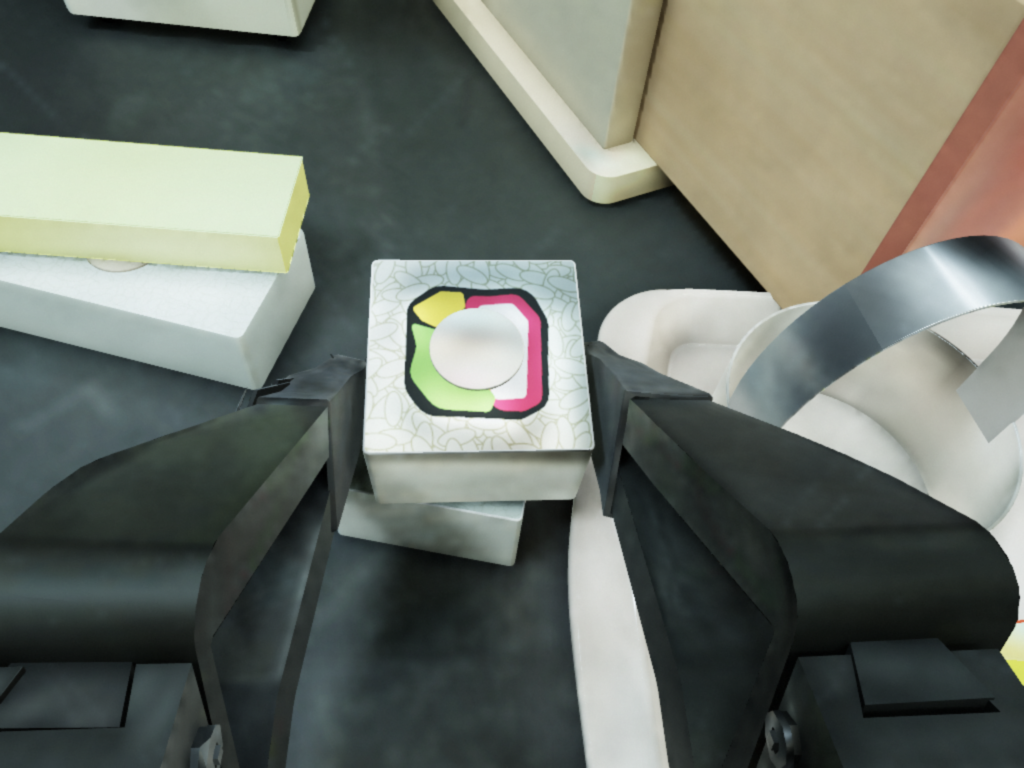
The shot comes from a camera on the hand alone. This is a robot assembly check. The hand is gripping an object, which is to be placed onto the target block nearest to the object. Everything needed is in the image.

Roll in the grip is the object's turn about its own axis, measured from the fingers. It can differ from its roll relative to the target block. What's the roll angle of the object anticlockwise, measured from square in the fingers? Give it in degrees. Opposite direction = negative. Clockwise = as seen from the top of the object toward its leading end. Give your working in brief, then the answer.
Across its leading end, its midline runs from (379, 412) to (568, 409)
Square in the fingers, that would run from (379, 411) to (568, 410)
So it's rolled about 1° anticlockwise
So: 1

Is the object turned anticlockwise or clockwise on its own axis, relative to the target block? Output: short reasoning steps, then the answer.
Across its leading end, its midline runs from (379, 412) to (568, 409)
Matched to the target block, that would run from (382, 393) to (567, 427)
So it's rolled about 13° anticlockwise
So: anticlockwise

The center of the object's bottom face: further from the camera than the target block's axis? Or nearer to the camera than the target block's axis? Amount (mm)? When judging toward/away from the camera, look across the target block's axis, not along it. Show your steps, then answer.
Leading end at (474, 410), target block at (442, 419)
Gap along the axis ≈ 3.5 mm
Pushed straight on, it lands at (474, 420)
Its miss has a component of 0.9 px nearer to the camera
Scale that way ≈ 4.29 px/mm
Offset = 0.9 / 4.29 = 0.2 mm
So: nearer, 0.2 mm

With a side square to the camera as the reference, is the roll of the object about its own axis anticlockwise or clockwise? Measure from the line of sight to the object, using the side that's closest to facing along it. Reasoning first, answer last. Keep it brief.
Across its leading end, its midline runs from (379, 412) to (568, 409)
Square to the camera, that would run from (379, 407) to (568, 414)
So it's rolled about 3° anticlockwise
So: anticlockwise

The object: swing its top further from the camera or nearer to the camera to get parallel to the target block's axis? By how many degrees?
further, 6°

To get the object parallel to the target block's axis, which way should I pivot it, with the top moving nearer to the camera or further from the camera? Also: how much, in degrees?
further, 6°

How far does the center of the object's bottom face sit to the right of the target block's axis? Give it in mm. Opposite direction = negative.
6.2

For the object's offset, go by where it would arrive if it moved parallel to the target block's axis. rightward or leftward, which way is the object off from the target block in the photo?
rightward
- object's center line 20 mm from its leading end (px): (476, 358)
